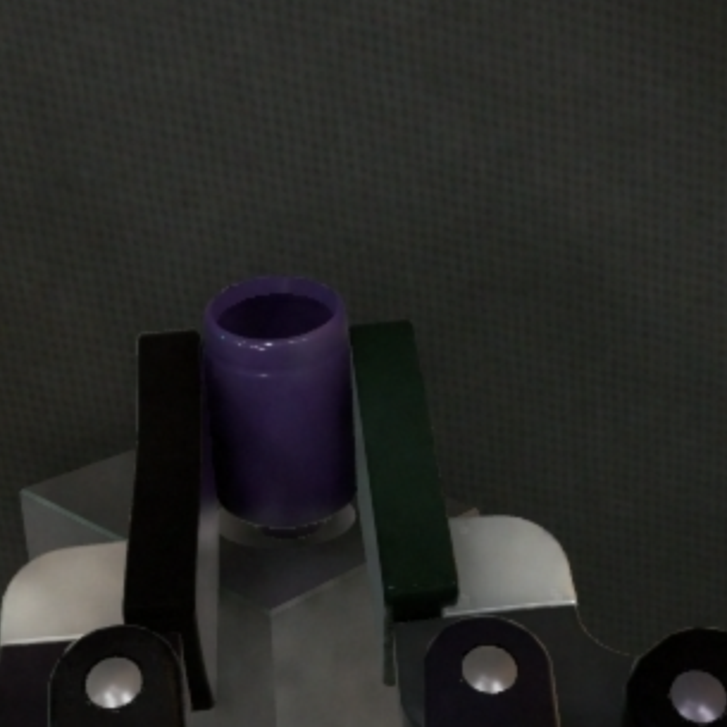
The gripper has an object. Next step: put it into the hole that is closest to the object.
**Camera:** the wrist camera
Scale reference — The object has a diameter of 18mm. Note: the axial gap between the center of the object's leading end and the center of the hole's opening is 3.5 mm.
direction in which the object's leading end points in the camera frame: [0.04, 0.80, 0.59]

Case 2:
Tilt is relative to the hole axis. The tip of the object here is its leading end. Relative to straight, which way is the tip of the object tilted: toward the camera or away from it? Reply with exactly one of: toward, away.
away

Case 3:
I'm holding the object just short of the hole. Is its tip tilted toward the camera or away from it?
Away from the camera.
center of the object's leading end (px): (289, 516)

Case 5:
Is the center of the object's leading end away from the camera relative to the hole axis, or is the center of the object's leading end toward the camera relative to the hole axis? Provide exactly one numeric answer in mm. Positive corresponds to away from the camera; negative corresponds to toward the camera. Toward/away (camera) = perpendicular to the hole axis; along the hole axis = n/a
-7.5

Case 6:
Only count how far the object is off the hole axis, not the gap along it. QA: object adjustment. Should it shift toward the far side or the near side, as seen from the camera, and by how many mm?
Far side, 7.5 mm
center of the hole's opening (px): (284, 516)
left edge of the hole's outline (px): (213, 520)
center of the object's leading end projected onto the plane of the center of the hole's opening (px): (290, 541)

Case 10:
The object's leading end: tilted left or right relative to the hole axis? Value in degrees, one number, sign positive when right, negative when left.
1
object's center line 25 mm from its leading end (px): (276, 343)
